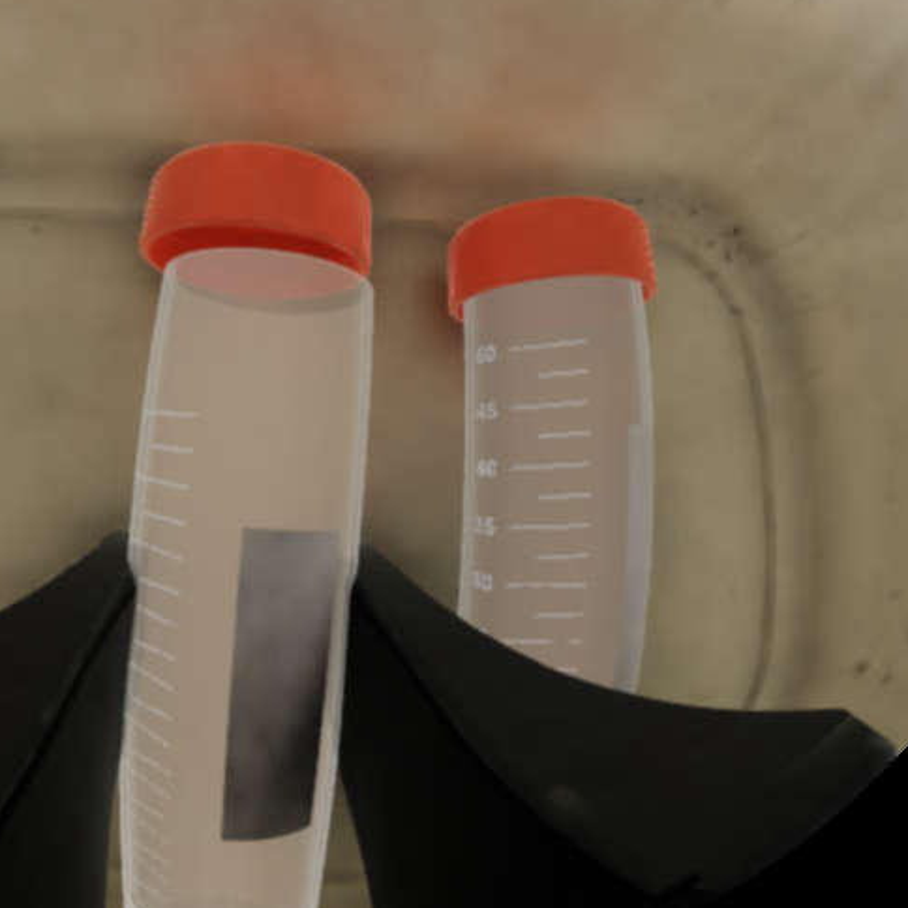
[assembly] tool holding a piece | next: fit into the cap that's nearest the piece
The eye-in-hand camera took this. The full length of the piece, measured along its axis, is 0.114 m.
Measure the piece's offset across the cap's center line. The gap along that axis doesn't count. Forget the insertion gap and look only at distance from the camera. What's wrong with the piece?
Too close to the camera.

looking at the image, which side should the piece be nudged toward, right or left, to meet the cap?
left
